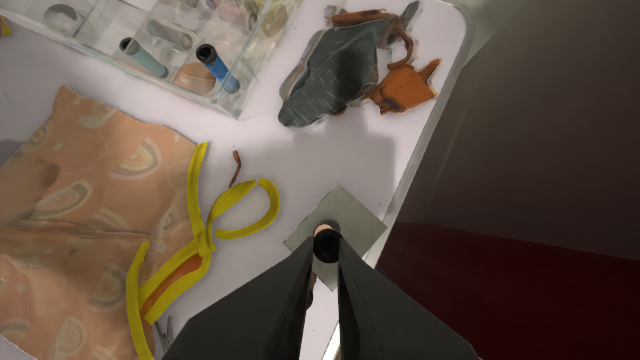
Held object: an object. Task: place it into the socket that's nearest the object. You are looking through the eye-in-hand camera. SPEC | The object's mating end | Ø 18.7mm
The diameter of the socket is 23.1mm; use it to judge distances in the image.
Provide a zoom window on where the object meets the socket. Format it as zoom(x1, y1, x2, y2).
zoom(280, 180, 380, 280)
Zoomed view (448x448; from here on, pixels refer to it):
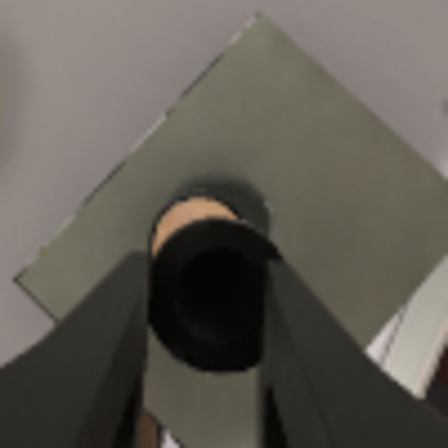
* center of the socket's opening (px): [217, 235]
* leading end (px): [198, 242]
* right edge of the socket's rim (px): [278, 235]
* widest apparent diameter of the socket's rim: 125 px
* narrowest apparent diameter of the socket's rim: 120 px
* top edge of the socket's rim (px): [216, 173]
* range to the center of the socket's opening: 17.4 cm
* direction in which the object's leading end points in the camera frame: [0.00, 0.18, 0.98]
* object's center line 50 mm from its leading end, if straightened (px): [194, 287]
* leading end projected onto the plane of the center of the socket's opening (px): [198, 239]
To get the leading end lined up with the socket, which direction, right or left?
right
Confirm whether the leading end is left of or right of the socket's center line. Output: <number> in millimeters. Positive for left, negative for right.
4
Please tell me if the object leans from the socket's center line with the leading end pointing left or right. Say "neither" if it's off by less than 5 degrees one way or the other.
neither
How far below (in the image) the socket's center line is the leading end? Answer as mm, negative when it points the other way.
1
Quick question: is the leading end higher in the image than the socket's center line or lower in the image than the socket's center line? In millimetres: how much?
lower, 1 mm
